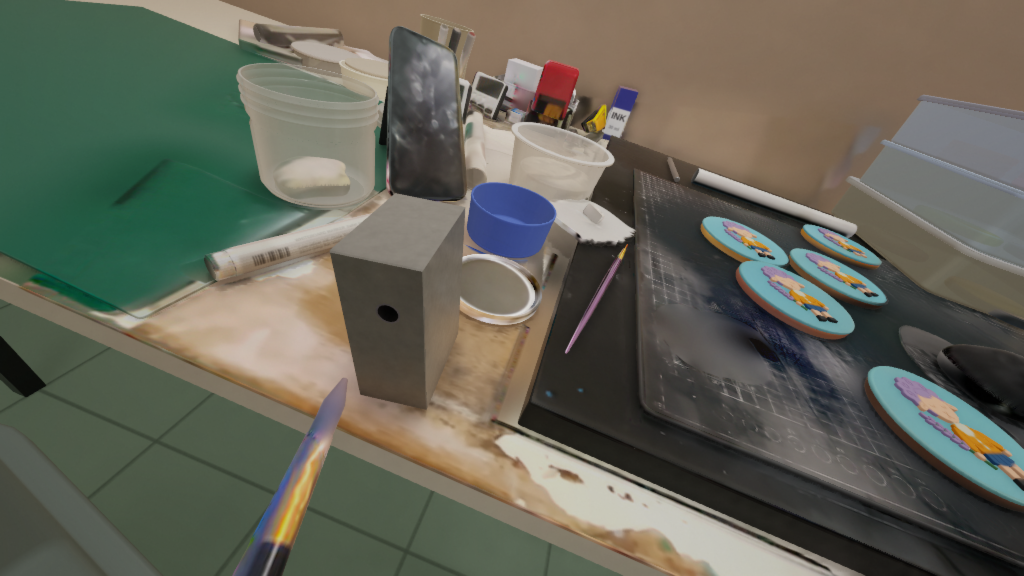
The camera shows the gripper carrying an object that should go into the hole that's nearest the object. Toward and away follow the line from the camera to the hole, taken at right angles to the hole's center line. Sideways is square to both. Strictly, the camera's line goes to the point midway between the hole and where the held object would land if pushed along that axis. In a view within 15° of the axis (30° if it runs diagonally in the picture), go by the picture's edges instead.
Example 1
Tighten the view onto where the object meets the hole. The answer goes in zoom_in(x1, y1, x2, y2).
zoom_in(270, 240, 510, 480)
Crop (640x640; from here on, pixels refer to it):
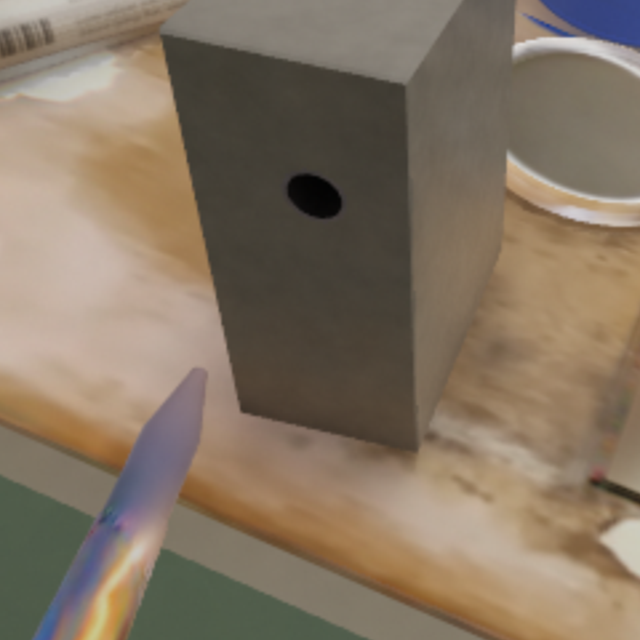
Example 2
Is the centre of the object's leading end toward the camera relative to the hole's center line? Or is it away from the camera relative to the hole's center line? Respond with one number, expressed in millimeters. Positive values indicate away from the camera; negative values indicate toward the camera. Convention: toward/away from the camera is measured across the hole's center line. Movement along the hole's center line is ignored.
8
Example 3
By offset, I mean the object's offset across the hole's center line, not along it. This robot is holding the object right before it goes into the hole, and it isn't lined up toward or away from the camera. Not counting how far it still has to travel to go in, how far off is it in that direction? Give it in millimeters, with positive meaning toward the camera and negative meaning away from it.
-8 mm
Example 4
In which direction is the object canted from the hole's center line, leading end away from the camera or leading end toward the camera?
away
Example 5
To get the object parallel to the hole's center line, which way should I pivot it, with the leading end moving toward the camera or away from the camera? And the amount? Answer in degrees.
toward, 10.1°
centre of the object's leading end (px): (199, 372)
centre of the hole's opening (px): (314, 196)
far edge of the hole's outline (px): (303, 212)
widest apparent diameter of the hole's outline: 59 px
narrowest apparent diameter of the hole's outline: 39 px
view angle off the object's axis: 50.7°
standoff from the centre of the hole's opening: 28 mm
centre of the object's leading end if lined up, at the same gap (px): (214, 342)
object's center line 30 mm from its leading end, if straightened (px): (41, 602)
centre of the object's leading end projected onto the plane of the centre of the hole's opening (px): (298, 226)
